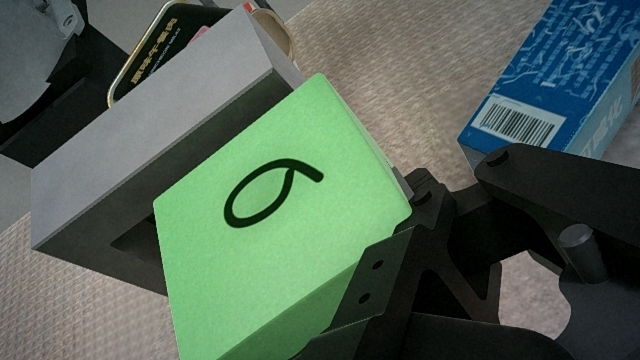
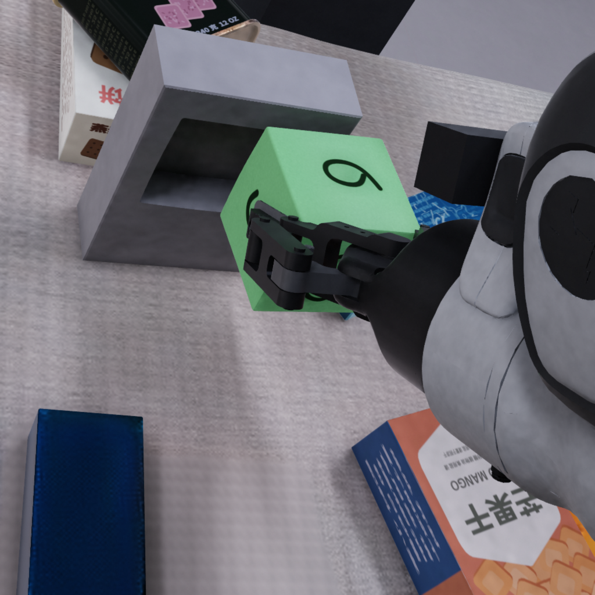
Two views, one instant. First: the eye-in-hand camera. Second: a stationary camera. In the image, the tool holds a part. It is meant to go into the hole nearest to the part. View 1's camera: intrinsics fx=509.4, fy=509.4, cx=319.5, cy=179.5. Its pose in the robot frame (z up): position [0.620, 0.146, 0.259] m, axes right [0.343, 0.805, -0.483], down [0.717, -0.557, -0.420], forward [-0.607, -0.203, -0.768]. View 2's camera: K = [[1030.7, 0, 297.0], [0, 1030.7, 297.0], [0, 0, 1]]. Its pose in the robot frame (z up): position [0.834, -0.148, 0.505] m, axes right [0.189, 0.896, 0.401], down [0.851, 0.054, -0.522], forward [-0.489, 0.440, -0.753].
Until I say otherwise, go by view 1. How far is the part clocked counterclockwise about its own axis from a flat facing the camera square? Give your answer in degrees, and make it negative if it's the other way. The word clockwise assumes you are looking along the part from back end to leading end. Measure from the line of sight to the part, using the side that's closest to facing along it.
18
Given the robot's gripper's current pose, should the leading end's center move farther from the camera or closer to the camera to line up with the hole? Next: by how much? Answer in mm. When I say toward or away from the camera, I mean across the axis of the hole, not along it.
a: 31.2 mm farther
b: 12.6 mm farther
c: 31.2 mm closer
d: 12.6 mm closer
a
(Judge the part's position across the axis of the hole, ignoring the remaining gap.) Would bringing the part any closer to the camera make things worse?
Yes
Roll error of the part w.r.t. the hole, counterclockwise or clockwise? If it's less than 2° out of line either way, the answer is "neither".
neither
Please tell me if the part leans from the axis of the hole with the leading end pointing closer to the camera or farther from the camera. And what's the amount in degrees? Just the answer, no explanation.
7° farther
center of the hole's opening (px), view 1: (239, 227)
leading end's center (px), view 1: (289, 188)
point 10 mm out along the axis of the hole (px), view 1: (245, 246)
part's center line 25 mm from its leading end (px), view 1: (310, 237)
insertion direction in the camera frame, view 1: [-0.34, -0.72, 0.61]
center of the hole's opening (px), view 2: (223, 170)
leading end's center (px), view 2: (298, 176)
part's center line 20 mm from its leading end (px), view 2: (309, 203)
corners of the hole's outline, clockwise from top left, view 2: (180, 117), (313, 136), (260, 216), (137, 203)
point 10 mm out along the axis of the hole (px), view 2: (226, 185)
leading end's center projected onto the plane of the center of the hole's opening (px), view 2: (294, 156)
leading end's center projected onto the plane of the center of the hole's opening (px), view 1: (278, 162)
